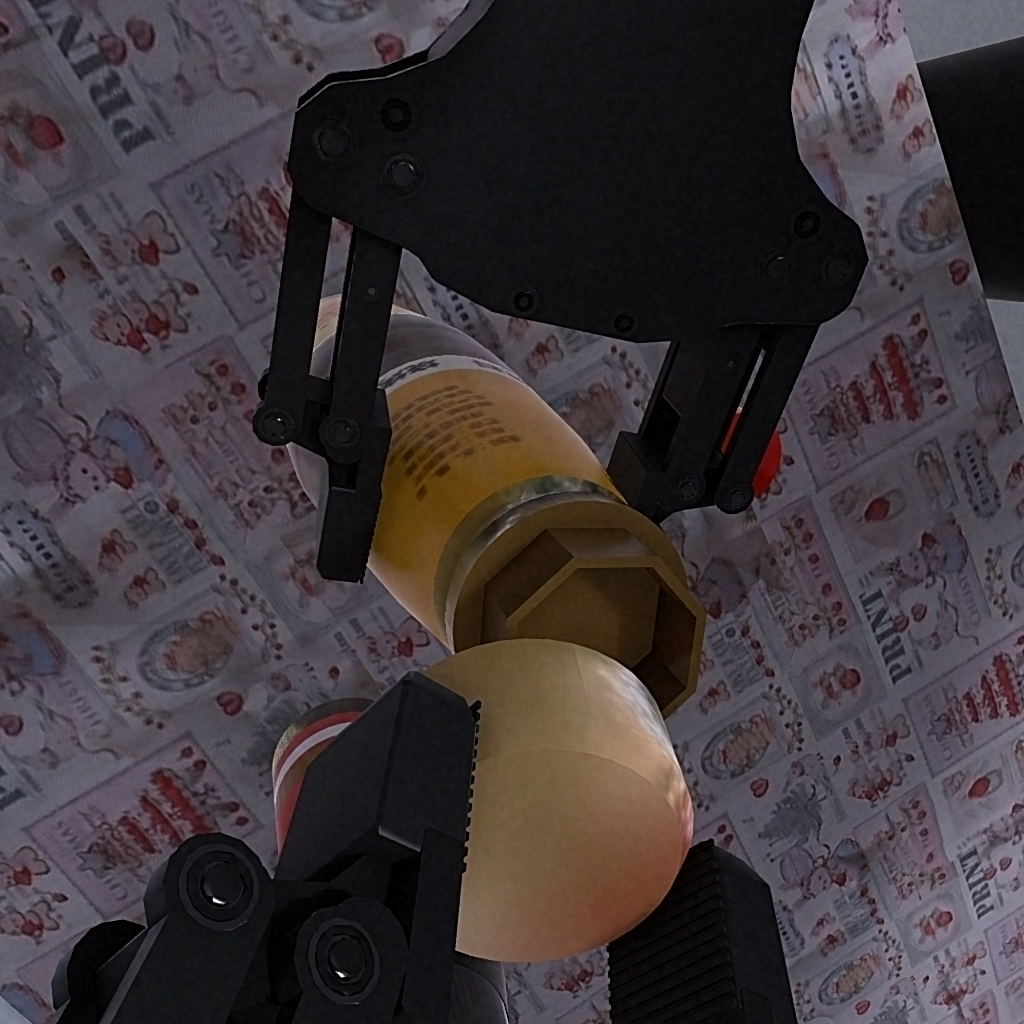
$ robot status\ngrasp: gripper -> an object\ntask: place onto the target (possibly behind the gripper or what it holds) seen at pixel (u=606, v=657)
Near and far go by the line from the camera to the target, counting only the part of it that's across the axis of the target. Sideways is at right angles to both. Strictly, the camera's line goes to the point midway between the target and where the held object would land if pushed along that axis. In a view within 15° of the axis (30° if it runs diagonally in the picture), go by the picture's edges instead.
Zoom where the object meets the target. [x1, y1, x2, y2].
[190, 380, 820, 1010]
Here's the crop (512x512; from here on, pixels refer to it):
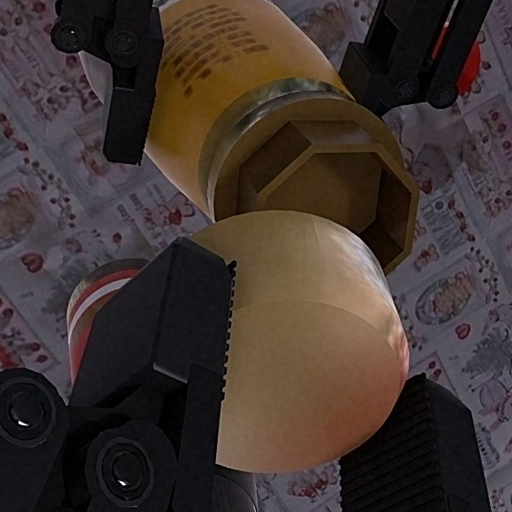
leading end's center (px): (269, 306)
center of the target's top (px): (338, 225)
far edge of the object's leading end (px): (321, 379)
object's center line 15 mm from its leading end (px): (281, 388)
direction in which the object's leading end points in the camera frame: [-0.09, -0.46, 0.88]
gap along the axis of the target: 9.0 mm
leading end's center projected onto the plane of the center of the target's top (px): (254, 275)
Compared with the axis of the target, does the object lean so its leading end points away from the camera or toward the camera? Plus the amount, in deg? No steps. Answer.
toward, 5 degrees
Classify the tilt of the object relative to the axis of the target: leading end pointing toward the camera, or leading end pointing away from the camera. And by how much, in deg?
toward, 5 degrees
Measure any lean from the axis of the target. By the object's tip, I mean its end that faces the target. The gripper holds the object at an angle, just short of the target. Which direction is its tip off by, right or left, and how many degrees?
Right, 13 degrees
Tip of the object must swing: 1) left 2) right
1
